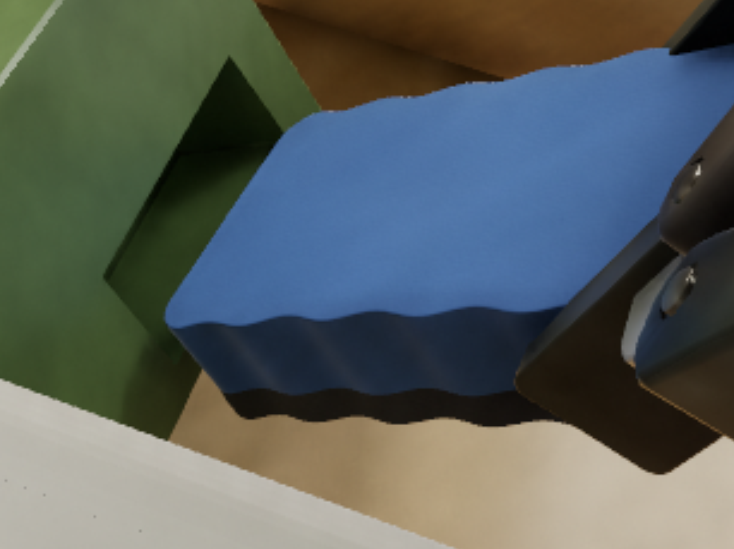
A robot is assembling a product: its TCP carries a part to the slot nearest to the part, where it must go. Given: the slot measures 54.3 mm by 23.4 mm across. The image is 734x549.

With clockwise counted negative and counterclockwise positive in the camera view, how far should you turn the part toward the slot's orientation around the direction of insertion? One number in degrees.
+4°
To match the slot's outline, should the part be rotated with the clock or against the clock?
against
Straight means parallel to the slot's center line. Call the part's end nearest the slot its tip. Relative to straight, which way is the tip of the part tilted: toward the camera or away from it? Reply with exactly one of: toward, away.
away
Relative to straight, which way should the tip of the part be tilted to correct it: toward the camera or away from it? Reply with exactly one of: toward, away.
toward
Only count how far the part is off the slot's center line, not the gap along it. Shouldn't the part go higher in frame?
Yes
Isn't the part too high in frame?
No
